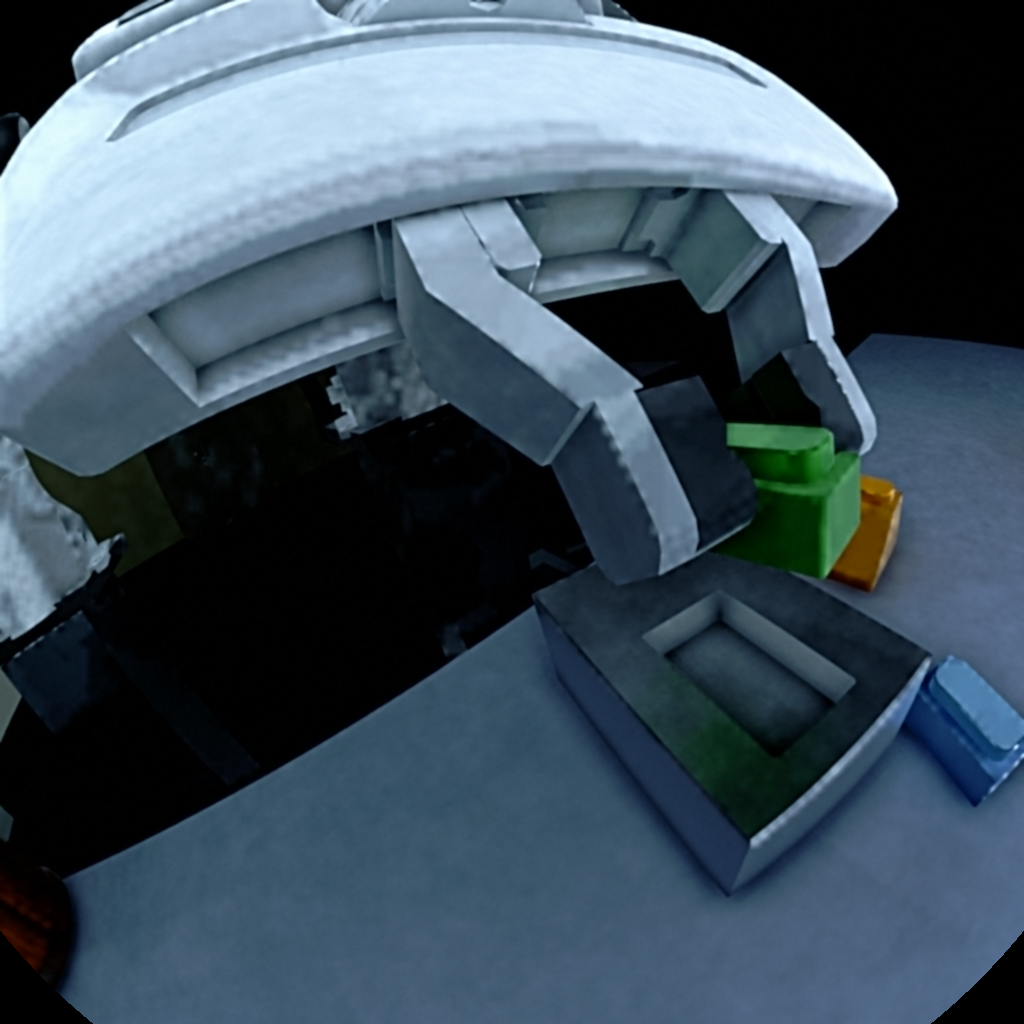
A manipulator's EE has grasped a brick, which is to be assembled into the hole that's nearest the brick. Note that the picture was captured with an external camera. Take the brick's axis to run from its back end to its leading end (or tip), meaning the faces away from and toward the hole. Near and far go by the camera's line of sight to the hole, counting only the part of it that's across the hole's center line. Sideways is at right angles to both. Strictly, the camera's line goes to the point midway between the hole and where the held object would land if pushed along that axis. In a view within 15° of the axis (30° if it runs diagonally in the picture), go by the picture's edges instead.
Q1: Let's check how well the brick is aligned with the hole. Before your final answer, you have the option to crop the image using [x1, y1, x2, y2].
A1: [450, 360, 1000, 910]
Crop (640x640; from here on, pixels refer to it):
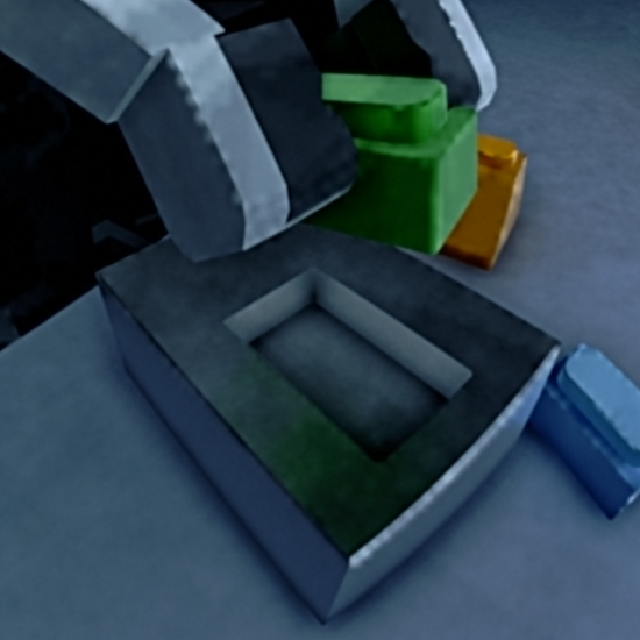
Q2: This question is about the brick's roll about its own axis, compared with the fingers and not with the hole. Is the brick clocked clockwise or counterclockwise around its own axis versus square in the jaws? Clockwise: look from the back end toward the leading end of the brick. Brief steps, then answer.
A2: Across its leading end, its midline runs from (247, 177) to (459, 219)
Square in the fingers, that would run from (264, 167) to (445, 234)
So it's rolled about 13° counterclockwise
So: Counterclockwise
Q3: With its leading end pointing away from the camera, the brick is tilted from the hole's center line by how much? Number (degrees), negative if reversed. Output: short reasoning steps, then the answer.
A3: Leading end at (342, 195)
10 mm back along its center line: (335, 119)
If it were straight, that would be at (339, 121)
The difference has a component of 2.9 px away from the camera
At about 3.45 px/mm, that's 2.9 / 3.45 = 0.8 mm
Its back end leans asin(0.8 / 10) = 5° that way, so its leading end points toward the camera
So: -5
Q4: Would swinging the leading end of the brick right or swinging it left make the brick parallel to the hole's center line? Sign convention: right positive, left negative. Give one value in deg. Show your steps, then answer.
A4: Leading end at (342, 195)
10 mm back along its center line: (335, 119)
If it were straight, that would be at (339, 121)
The difference has a component of 3.3 px left
At about 8.24 px/mm, that's 3.3 / 8.24 = 0.4 mm
Its back end leans asin(0.4 / 10) = 2° that way, so its leading end points right
So: -2
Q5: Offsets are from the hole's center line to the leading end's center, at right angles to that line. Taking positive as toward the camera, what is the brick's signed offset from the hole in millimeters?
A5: -1.8 mm
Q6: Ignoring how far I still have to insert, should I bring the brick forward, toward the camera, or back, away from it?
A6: I should bring it forward.
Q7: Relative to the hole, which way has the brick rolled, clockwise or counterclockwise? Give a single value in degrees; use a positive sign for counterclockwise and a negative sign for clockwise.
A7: 14
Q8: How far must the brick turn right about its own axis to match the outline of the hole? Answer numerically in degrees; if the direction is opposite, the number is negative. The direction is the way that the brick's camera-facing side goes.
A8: -14
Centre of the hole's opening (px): (342, 348)
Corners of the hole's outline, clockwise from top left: (222, 321), (313, 265), (474, 373), (377, 464)
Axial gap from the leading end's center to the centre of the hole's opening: 25.7 mm
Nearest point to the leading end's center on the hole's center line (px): (347, 203)
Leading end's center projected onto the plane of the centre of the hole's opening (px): (339, 340)
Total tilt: 5 degrees
